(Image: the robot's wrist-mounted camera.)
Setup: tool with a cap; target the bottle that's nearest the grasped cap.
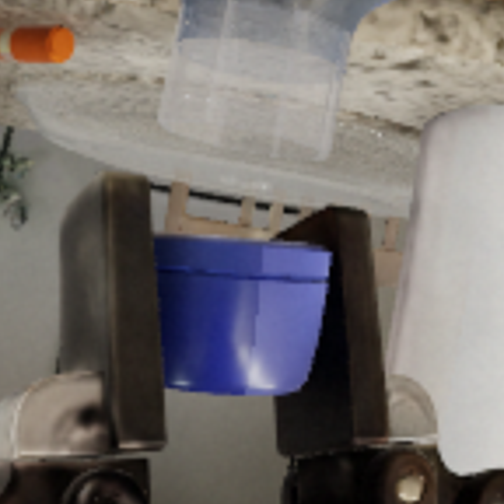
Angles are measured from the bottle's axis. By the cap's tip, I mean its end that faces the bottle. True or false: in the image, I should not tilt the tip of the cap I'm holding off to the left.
True
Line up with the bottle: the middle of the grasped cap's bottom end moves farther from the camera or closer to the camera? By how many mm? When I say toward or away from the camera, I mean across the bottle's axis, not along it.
Can't tell exactly from this view: probably between 18.0 mm closer and 2.0 mm closer. I'd look again from closer, or from another side.
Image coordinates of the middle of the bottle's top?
[244, 140]
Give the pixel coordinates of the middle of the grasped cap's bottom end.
[225, 239]
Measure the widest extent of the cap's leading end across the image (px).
210 px
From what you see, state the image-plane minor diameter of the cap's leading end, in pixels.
7 px
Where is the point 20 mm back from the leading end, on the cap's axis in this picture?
[216, 371]
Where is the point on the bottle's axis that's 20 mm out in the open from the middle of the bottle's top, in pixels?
[217, 278]
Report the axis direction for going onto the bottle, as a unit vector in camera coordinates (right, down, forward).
[0.19, -0.97, 0.15]
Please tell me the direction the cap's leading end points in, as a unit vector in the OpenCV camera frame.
[0.07, -0.98, 0.17]
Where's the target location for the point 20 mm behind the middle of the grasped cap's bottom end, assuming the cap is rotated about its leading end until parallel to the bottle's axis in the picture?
[200, 369]
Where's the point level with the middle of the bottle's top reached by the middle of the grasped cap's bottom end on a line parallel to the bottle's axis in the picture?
[243, 147]
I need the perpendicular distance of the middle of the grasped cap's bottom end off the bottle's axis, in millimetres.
7.7 mm
